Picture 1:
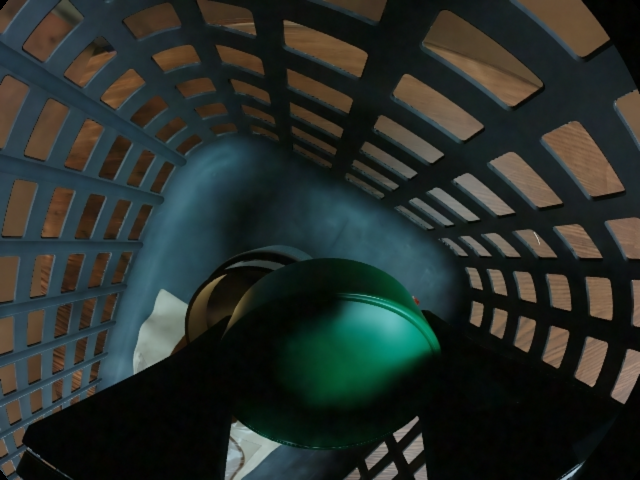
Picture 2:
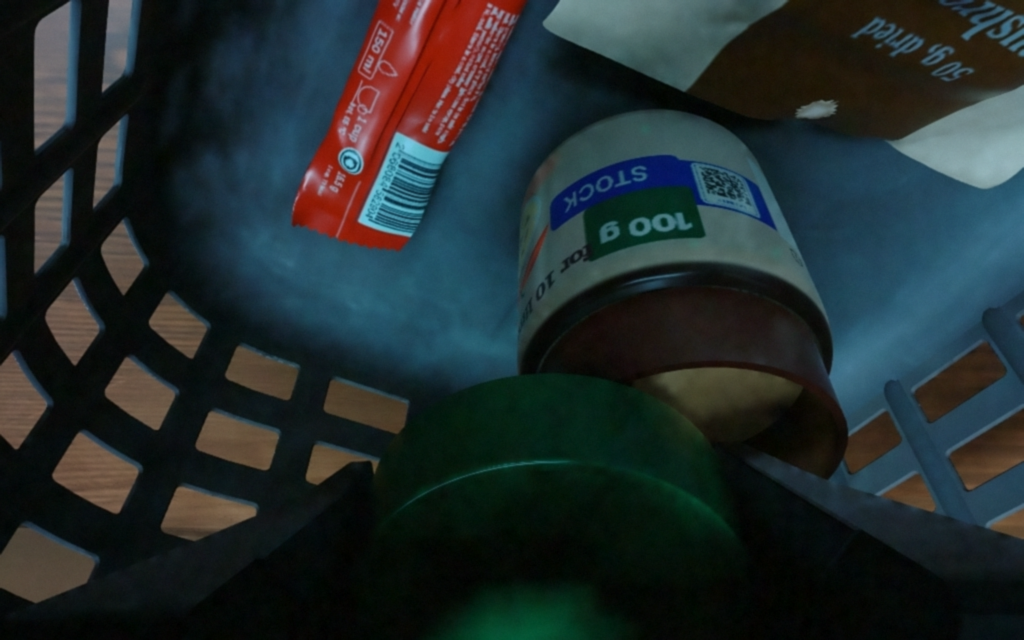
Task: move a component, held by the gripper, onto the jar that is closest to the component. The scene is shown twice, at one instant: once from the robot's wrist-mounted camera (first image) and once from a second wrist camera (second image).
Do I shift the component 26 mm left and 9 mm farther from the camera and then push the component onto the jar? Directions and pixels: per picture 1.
No. Swing the component's back end 3° left and 13° closer to the camera, pivoting on its leading end. Then make that move, and guide it straight on.
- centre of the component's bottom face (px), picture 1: (326, 350)
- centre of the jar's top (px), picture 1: (253, 341)
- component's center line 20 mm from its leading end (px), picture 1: (329, 393)
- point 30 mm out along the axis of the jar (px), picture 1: (231, 380)
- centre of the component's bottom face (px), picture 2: (548, 518)
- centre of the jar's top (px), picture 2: (688, 462)
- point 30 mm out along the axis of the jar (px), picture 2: (719, 615)
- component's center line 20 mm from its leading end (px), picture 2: (550, 609)
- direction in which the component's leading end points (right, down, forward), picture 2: [0.02, -0.52, 0.86]
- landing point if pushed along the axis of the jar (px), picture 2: (546, 471)
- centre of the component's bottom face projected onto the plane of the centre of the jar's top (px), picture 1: (325, 338)
